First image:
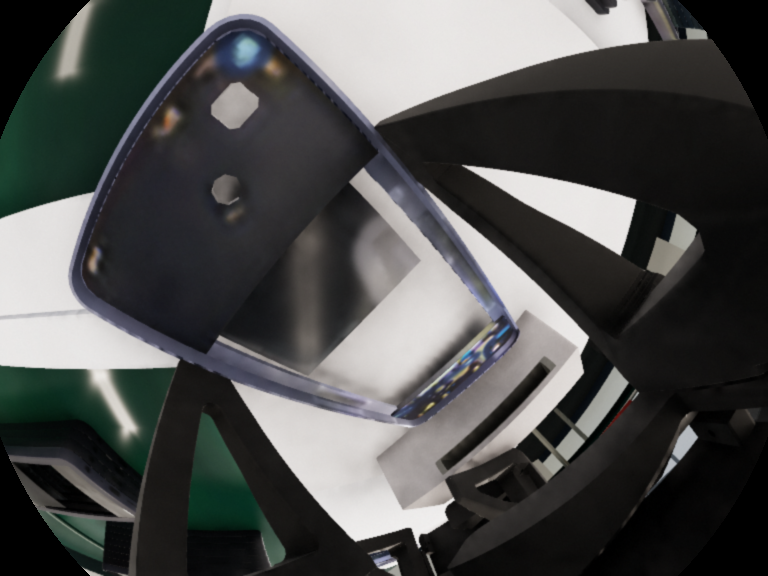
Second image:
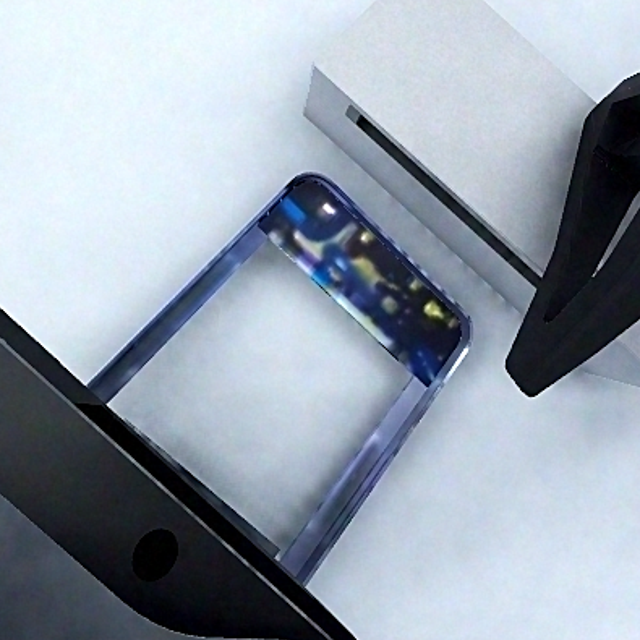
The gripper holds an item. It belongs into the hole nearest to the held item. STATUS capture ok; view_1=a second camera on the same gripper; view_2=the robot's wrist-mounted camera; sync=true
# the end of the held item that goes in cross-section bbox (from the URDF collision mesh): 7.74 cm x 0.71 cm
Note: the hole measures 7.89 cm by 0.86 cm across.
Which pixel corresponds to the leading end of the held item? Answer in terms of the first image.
(466, 381)

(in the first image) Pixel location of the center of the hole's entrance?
(495, 419)

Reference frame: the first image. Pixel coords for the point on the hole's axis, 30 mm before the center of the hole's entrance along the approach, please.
(473, 410)

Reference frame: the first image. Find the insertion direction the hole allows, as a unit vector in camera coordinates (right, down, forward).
[0.64, 0.50, 0.58]

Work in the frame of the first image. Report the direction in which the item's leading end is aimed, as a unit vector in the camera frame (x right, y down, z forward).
[0.60, 0.47, 0.65]

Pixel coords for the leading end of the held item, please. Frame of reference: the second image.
(395, 246)

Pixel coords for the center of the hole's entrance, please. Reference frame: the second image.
(459, 211)

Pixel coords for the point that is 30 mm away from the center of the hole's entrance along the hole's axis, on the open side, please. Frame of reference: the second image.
(393, 292)

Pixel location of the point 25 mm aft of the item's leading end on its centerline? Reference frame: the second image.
(345, 306)

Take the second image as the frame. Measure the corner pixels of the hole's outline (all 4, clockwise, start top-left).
(360, 113), (570, 304), (552, 303), (355, 123)

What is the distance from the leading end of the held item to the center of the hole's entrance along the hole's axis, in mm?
15 mm

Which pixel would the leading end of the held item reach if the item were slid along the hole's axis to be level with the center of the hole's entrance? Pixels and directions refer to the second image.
(424, 212)

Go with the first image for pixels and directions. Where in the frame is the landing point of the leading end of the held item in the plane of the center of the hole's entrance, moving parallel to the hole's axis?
(477, 387)

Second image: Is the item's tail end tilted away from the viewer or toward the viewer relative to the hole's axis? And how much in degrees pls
toward, 5°

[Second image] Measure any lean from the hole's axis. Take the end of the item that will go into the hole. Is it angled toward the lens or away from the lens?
Away from the lens

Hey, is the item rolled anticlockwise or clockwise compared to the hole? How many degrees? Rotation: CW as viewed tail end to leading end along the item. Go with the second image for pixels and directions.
clockwise, 5°

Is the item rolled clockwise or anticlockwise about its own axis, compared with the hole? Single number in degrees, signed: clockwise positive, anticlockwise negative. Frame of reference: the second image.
5

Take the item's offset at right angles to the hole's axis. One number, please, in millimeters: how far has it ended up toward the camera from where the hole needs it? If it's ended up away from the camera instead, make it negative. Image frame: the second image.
-21 mm

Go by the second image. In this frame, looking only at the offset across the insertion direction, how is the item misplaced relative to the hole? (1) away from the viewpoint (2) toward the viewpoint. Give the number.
1

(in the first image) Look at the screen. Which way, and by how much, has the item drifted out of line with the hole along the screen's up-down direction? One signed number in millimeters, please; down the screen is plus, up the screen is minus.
-11 mm

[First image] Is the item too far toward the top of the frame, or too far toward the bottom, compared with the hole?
Too far toward the top
